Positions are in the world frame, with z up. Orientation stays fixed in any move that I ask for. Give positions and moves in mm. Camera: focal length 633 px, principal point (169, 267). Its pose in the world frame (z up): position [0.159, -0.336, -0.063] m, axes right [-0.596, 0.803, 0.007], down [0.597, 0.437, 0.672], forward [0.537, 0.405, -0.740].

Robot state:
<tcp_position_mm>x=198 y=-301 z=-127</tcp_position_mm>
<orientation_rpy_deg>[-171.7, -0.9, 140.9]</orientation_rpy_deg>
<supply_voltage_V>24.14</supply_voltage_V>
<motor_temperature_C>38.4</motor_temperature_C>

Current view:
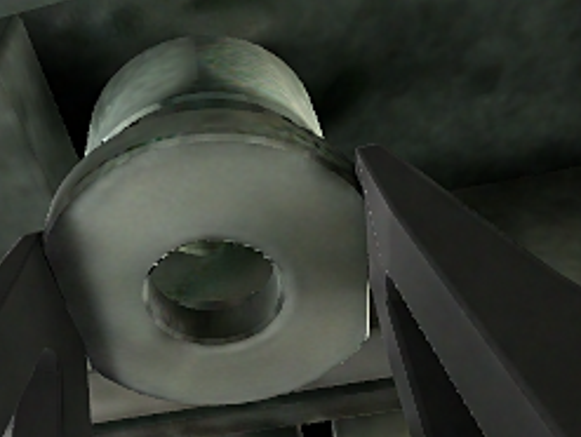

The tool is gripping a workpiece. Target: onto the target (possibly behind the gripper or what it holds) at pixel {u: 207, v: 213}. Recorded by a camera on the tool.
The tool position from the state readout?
x=198 y=-301 z=-127
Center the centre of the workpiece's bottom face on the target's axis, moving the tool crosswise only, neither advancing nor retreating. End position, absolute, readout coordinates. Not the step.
x=199 y=-300 z=-127
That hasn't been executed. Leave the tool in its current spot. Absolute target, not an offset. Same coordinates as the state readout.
x=198 y=-301 z=-127
